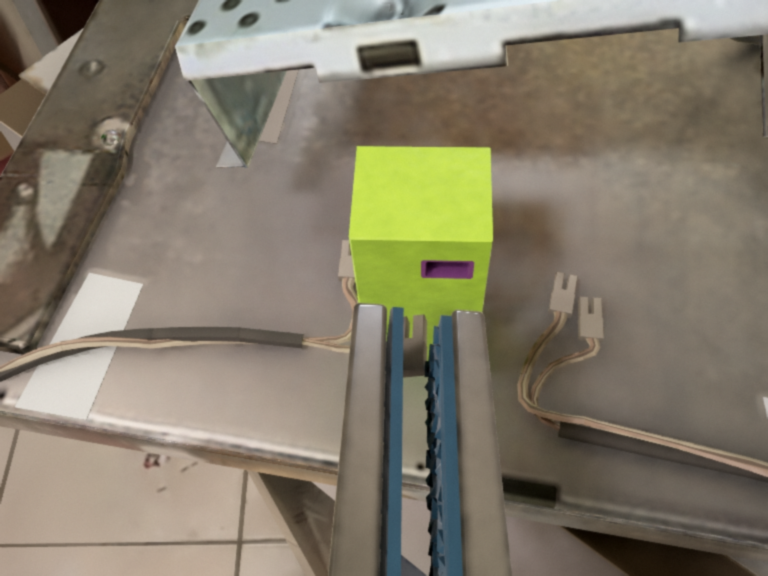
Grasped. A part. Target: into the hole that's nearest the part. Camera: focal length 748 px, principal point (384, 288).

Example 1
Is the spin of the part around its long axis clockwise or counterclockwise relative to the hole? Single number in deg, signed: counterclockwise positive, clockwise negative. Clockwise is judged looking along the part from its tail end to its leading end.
14
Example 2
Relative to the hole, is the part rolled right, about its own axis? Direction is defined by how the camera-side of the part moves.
no
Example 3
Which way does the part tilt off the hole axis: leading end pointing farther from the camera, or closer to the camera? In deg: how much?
5 degrees farther
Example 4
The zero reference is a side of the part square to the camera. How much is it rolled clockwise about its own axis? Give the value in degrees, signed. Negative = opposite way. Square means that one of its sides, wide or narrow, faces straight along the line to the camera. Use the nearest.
-16
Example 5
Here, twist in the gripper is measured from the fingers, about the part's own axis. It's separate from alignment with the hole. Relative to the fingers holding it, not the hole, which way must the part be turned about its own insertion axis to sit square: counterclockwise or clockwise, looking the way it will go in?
Clockwise
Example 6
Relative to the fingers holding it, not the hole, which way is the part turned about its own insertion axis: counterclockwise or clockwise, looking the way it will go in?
Counterclockwise
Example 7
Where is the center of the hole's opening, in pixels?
(447, 269)
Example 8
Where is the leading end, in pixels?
(411, 319)
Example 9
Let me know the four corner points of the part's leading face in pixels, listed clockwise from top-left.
(395, 316), (423, 313), (427, 321), (399, 324)
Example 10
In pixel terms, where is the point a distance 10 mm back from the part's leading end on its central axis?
(409, 360)
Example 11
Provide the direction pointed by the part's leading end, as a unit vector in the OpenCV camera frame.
[0.06, -0.82, 0.58]
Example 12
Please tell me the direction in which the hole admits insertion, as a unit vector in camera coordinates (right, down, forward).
[0.05, -0.86, 0.51]
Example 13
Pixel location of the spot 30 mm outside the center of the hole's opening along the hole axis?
(446, 397)
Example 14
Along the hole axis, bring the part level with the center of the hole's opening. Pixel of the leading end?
(413, 269)
